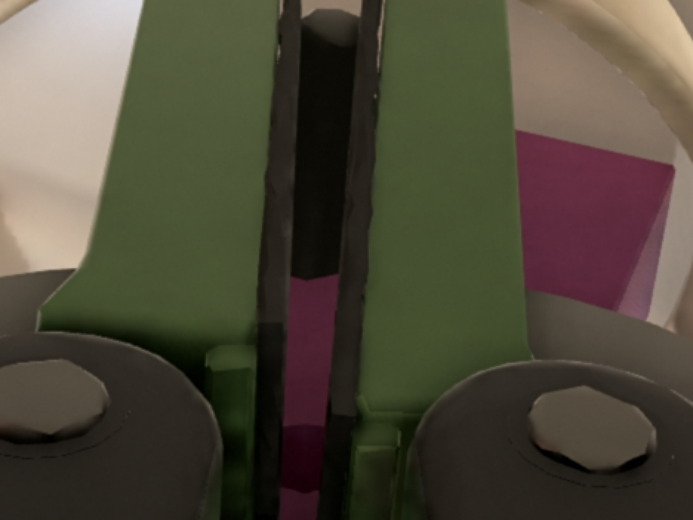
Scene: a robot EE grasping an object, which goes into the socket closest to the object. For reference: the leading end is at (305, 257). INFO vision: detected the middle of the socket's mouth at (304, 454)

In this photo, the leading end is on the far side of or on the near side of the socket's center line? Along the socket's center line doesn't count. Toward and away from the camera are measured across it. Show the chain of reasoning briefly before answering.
Leading end at (305, 257), socket at (304, 454)
Gap along the axis ≈ 13.6 mm
Pushed straight in, it lands at (303, 416)
Its miss has a component of 38.6 px to the far side
Scale that way ≈ 9.81 px/mm
Offset = 38.6 / 9.81 = 3.9 mm
=> Far side

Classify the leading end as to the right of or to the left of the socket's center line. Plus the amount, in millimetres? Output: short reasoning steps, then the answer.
Leading end at (305, 257), socket at (304, 454)
Gap along the axis ≈ 13.6 mm
Pushed straight in, it lands at (303, 416)
Its miss has a component of 1.6 px left
Scale that way ≈ 14.58 px/mm
Offset = 1.6 / 14.58 = 0.1 mm
=> 0.1 mm left

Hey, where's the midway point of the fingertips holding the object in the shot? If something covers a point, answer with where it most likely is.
(312, 184)

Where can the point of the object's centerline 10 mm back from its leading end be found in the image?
(324, 122)

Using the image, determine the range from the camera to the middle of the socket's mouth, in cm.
10.0 cm

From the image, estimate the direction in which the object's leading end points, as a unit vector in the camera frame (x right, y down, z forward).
[-0.17, 0.80, 0.58]

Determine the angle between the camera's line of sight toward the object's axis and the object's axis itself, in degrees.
55

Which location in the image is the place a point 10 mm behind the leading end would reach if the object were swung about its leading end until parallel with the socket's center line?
(307, 121)

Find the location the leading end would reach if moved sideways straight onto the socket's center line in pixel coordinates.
(306, 293)
